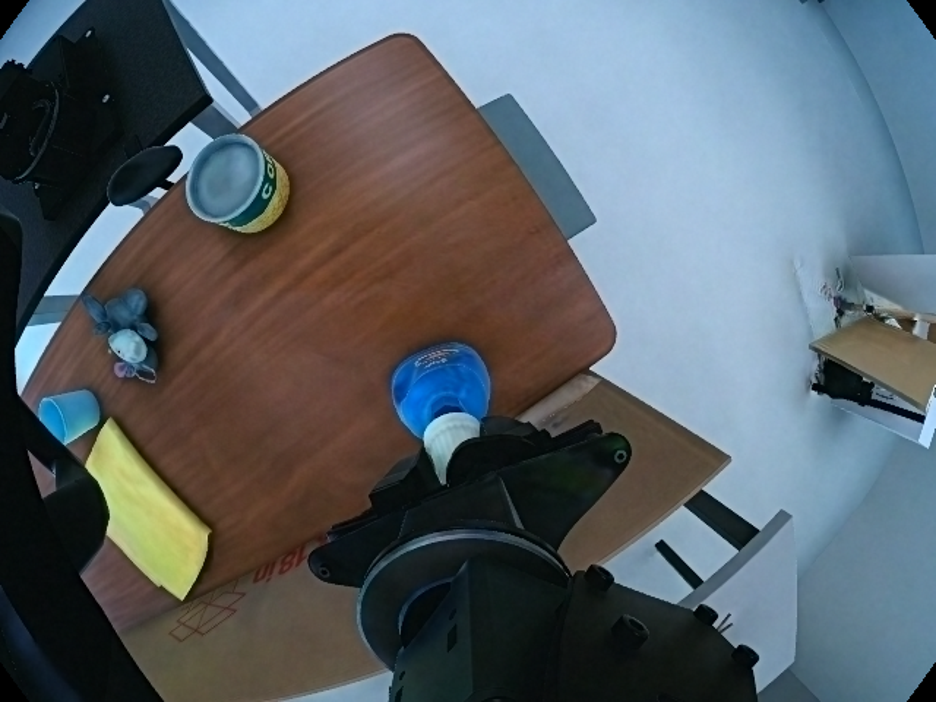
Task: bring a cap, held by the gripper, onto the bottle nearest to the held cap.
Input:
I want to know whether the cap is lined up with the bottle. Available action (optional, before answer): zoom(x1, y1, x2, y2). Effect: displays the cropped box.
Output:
zoom(370, 320, 520, 470)
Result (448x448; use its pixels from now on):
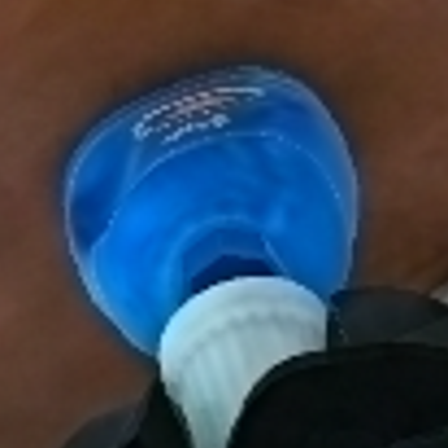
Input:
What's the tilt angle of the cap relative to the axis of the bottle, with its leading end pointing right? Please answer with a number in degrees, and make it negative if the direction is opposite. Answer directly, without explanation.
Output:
-4
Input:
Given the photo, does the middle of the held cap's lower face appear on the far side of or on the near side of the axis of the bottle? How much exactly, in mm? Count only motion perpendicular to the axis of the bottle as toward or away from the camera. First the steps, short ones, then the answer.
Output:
Leading end at (244, 339), bottle at (236, 303)
Gap along the axis ≈ 26.0 mm
Pushed straight on, it lands at (232, 287)
Its miss has a component of 16.5 px to the near side
Scale that way ≈ 5.61 px/mm
Offset = 16.5 / 5.61 = 2.9 mm
Answer: 2.9 mm to the near side
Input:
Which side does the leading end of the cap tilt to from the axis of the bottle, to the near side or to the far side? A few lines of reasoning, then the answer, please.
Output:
If it were straight, the cap would be seen about 20° from end-on
It's seen about 45° from end-on
Its tail end leans 45 - 20 = 25° to the far side, so its leading end points to the near side
Answer: near side
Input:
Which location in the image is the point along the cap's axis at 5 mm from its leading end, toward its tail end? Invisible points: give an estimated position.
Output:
(251, 363)
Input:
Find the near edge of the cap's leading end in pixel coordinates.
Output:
(232, 275)
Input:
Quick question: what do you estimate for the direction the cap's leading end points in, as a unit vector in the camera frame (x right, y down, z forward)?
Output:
[-0.25, -0.51, 0.82]
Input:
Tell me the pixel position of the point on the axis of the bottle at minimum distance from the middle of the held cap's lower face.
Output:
(248, 357)
